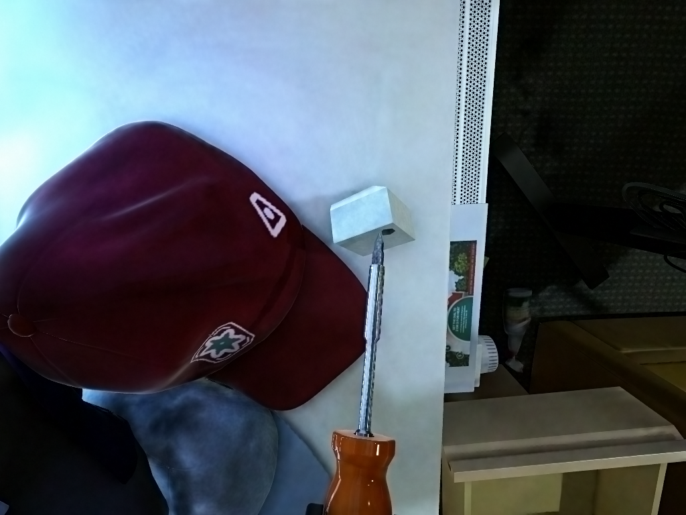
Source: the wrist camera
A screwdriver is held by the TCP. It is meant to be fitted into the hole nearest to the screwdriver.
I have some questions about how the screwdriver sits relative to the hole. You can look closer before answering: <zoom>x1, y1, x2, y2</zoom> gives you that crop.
<zoom>330, 200, 430, 300</zoom>
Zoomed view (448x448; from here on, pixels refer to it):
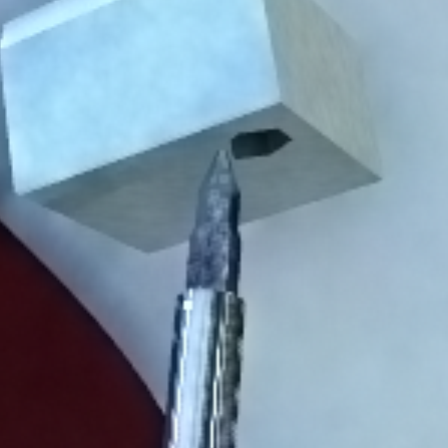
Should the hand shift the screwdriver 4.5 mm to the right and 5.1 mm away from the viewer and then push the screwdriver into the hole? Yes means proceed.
No. Swing the screwdriver's tail end 12° to the right and 5° away from the viewer, pivoting on its leading end. Then make that move, and guide it straight in.
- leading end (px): [222, 152]
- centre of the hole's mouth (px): [255, 144]
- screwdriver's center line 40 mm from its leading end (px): [200, 439]
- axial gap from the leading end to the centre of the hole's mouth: 2.5 mm
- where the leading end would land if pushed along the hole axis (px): [219, 135]
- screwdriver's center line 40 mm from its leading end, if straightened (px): [270, 443]
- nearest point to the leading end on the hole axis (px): [258, 160]
